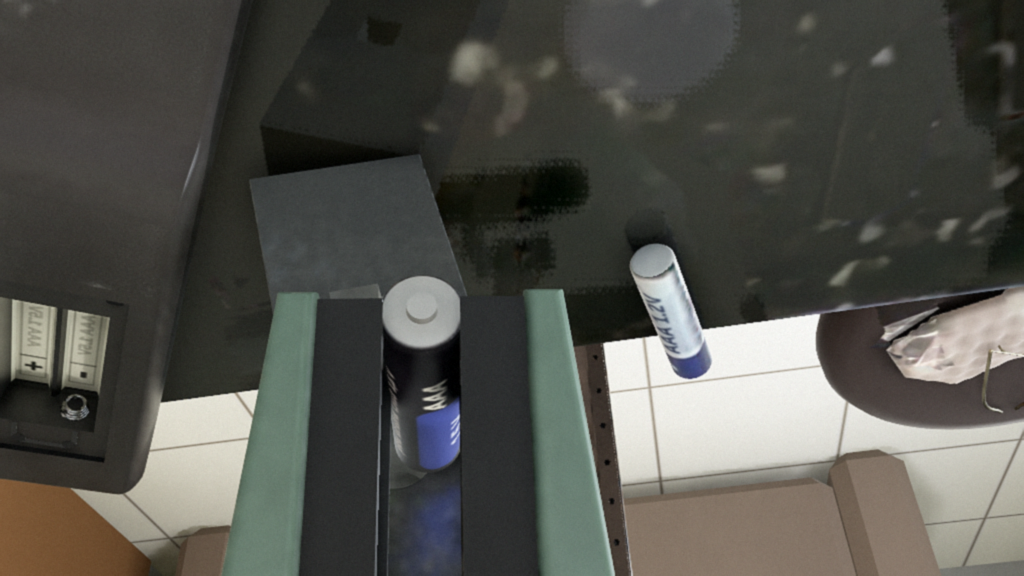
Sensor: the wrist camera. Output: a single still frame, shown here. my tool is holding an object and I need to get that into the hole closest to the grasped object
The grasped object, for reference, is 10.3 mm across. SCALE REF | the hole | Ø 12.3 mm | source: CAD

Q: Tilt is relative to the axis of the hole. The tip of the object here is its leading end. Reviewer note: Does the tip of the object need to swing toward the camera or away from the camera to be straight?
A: The tip needs to swing 10° toward the camera.

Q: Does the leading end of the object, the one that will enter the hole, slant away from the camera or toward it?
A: away

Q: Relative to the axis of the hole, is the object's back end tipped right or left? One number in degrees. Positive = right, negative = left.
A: -1

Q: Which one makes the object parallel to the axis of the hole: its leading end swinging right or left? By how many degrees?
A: 1° left

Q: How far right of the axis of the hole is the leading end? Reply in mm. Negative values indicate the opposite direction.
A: 5

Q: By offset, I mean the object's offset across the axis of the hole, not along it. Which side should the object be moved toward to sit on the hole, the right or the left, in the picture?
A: left

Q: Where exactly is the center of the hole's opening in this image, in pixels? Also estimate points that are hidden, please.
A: x=394, y=453

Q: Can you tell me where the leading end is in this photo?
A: x=428, y=442

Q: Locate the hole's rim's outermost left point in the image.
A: x=354, y=454

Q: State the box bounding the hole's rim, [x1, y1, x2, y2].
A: [354, 419, 433, 488]

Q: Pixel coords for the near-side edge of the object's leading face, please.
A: x=429, y=474

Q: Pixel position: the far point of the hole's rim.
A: x=394, y=419

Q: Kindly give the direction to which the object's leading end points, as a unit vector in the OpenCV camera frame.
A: [-0.06, 0.49, 0.87]

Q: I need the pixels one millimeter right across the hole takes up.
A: 6.4

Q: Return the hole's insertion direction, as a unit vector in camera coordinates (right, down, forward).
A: [-0.07, 0.63, 0.77]

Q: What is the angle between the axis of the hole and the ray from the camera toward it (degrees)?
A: 30

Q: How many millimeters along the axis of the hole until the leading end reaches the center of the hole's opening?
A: 3 mm

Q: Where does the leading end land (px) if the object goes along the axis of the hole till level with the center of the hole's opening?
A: x=428, y=452

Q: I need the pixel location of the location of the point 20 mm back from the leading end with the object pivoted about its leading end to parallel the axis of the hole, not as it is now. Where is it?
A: x=429, y=369
